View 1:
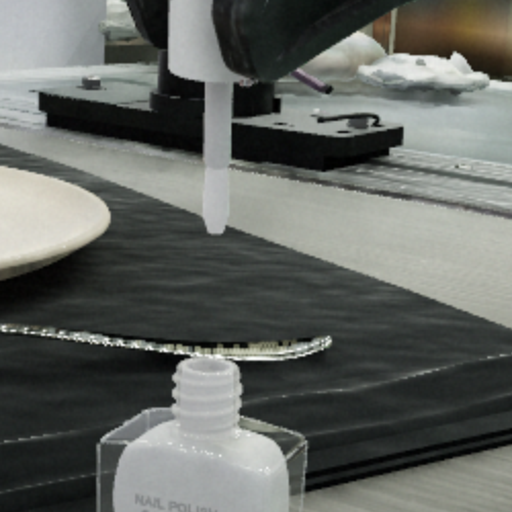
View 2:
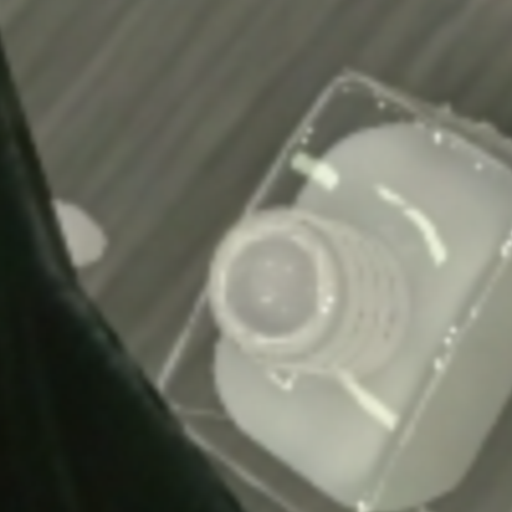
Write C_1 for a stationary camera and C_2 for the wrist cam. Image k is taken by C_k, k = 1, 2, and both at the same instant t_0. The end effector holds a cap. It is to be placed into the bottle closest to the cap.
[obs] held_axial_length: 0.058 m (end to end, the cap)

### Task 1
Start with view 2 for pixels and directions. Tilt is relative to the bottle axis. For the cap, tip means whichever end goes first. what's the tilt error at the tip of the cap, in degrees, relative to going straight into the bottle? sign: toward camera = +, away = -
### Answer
+8°
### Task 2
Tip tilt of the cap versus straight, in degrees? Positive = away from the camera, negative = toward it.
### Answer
-8°
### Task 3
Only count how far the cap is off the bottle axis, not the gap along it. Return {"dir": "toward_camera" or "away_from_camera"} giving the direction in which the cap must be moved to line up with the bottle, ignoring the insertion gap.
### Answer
{"dir": "toward_camera"}
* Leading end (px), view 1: (215,232)
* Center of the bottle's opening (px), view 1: (208,365)
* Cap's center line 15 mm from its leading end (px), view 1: (217,144)
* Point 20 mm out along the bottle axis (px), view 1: (214,251)
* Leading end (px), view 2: (93,244)
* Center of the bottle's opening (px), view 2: (269,285)
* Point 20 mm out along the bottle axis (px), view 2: (145,254)
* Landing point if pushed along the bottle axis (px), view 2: (243,281)
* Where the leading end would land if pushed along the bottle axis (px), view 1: (208,369)
